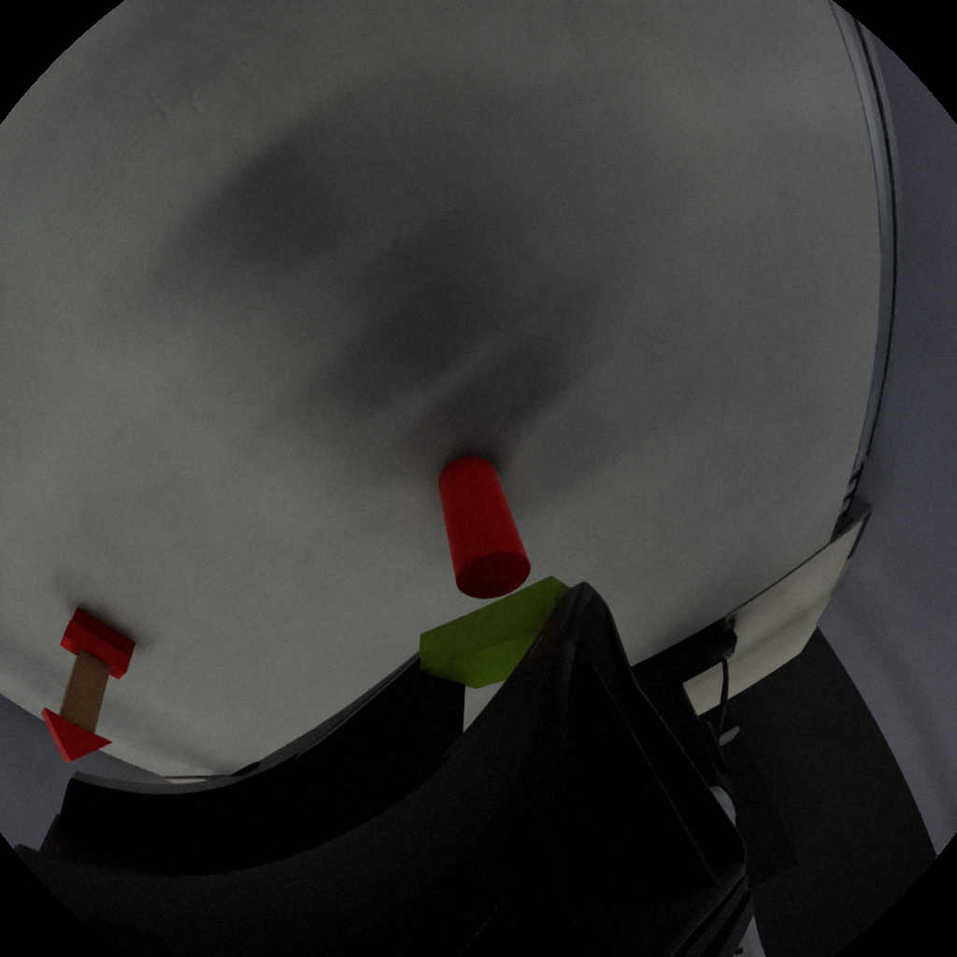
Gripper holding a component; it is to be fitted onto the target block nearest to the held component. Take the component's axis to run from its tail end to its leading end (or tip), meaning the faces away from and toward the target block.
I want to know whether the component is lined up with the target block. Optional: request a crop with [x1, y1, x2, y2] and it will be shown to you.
[360, 510, 610, 760]
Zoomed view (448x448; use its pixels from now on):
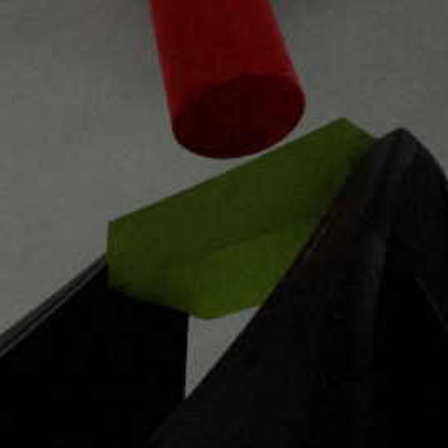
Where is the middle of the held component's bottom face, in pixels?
(263, 201)
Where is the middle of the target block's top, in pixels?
(240, 119)
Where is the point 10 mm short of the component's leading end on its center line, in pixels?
(266, 256)
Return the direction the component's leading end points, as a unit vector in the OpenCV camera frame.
[-0.02, -0.70, 0.72]
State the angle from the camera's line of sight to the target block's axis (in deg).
53.2°
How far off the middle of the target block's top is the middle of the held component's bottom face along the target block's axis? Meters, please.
0.016 m
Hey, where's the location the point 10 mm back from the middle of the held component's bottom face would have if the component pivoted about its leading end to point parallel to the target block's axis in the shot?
(277, 252)
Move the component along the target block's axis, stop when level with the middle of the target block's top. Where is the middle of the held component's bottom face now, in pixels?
(242, 126)
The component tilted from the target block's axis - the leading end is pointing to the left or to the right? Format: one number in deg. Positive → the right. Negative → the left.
10.6
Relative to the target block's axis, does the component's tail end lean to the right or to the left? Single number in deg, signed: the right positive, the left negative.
-10.6
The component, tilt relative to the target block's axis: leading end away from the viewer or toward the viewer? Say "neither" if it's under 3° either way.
Toward
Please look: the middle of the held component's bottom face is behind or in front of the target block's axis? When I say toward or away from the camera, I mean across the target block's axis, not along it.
Behind
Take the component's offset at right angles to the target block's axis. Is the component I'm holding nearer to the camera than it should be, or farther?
It's farther than it should be.
